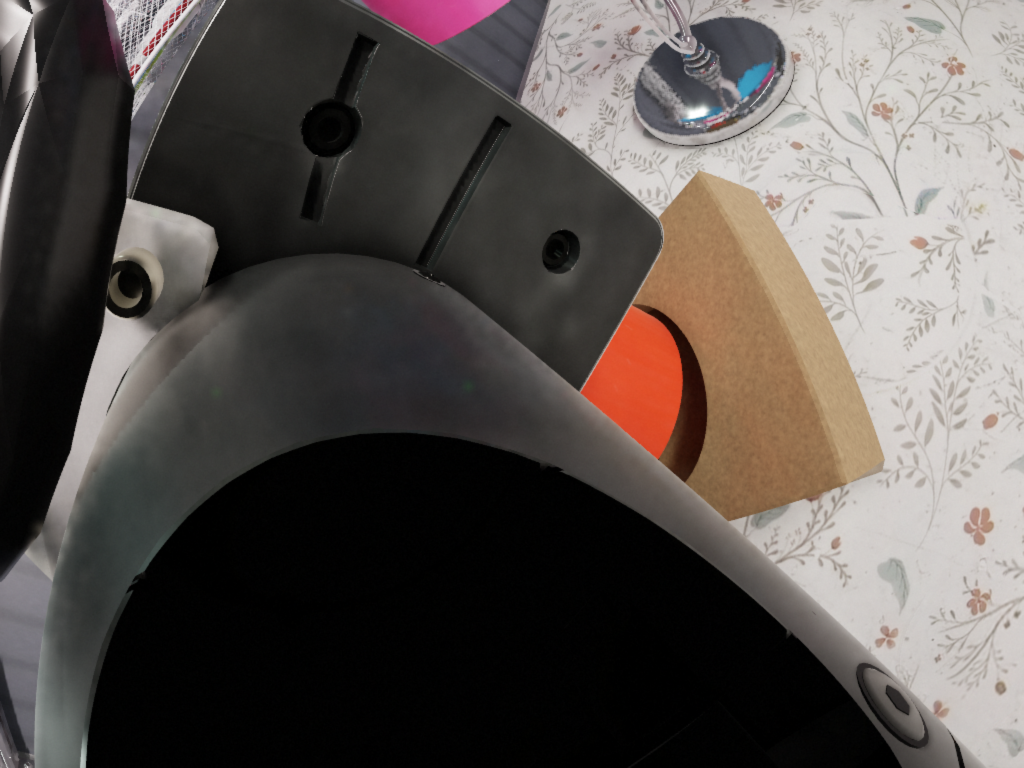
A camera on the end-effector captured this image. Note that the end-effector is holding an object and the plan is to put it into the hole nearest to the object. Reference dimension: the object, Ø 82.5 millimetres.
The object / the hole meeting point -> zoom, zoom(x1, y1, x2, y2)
zoom(440, 280, 760, 600)
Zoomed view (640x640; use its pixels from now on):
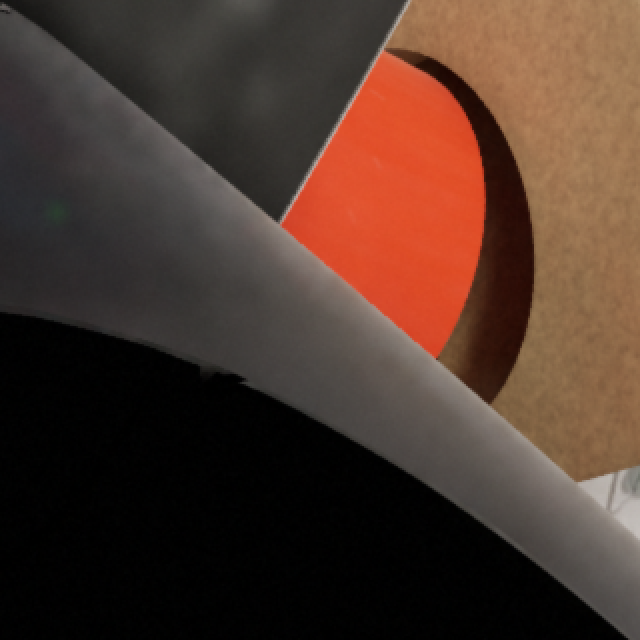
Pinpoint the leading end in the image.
(326, 250)
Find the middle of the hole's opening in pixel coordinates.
(385, 247)
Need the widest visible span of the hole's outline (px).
394 px
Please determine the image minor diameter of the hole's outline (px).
253 px
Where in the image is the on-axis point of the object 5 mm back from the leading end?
(308, 243)
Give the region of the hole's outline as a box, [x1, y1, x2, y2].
[278, 48, 533, 441]
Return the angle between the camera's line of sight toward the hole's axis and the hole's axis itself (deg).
50.6°
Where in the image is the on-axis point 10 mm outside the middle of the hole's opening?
(348, 252)
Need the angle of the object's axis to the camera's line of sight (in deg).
50.9°
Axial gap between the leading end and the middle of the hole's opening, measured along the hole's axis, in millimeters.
15.8 mm
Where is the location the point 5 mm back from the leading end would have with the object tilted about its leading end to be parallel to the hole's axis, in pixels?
(306, 253)
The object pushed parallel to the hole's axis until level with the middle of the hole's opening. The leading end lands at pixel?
(385, 243)
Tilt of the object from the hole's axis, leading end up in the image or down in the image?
down
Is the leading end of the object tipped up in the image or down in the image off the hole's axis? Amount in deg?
down, 21.5°
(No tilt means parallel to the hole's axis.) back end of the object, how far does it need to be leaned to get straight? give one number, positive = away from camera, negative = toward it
+7.1°
